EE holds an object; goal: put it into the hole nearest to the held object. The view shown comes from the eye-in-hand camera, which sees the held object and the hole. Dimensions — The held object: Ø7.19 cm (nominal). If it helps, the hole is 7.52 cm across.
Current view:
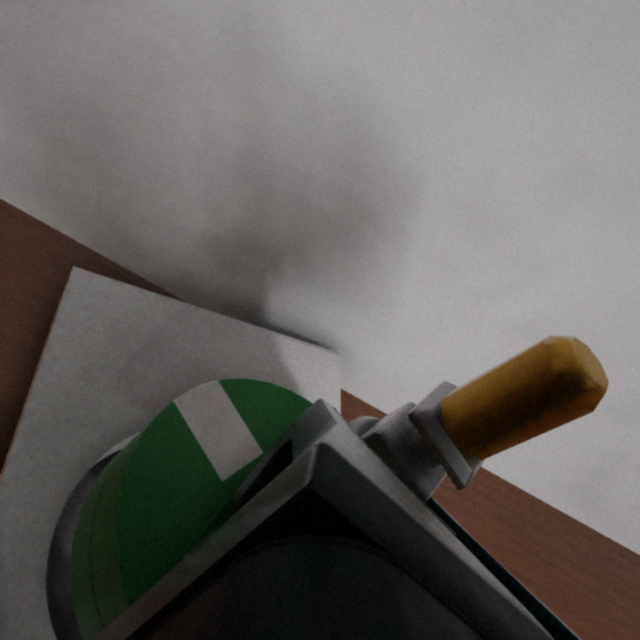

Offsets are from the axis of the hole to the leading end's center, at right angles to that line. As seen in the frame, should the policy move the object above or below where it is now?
Above
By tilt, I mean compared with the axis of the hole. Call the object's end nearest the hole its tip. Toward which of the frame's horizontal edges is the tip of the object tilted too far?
Toward the bottom edge
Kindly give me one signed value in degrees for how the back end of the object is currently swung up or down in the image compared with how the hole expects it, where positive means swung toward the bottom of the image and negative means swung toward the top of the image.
-6.7°
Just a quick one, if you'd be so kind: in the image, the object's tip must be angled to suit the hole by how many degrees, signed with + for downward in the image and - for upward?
-6.7°
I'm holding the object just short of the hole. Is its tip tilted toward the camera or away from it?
Toward the camera.
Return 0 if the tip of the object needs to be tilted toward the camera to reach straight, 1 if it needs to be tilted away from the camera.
1
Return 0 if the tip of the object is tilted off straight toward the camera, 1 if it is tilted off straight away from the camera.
0
